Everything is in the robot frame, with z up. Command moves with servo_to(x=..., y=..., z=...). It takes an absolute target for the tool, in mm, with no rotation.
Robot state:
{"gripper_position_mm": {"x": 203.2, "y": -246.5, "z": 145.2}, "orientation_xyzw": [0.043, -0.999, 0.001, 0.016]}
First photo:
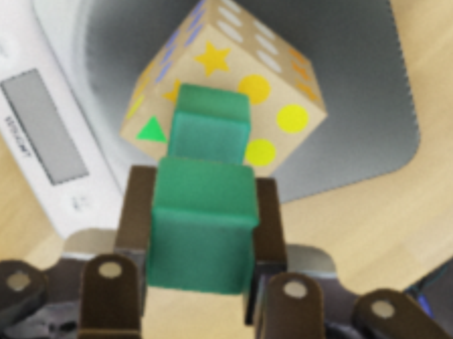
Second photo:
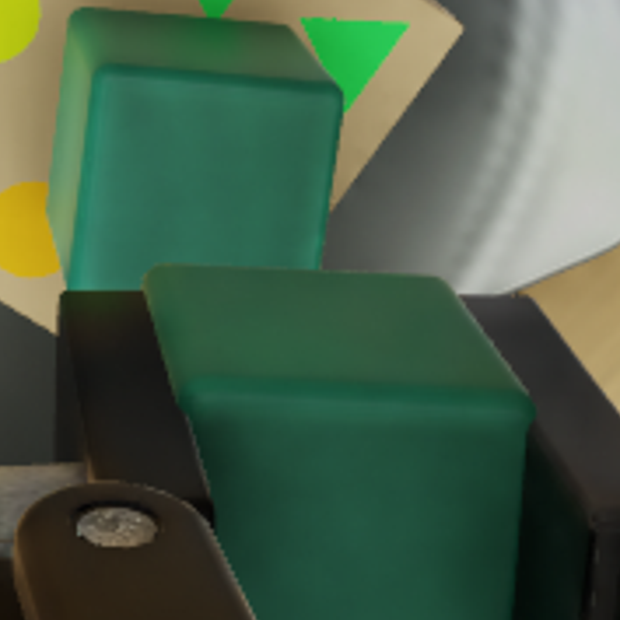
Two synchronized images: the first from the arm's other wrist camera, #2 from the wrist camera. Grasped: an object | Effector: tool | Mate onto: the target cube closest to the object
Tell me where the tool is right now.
{"x": 203.2, "y": -246.5, "z": 145.2}
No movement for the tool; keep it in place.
servo_to(x=203.2, y=-246.5, z=145.2)
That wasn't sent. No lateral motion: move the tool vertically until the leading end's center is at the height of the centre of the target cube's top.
servo_to(x=203.2, y=-246.5, z=110.4)
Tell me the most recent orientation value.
[0.043, -0.999, 0.001, 0.016]
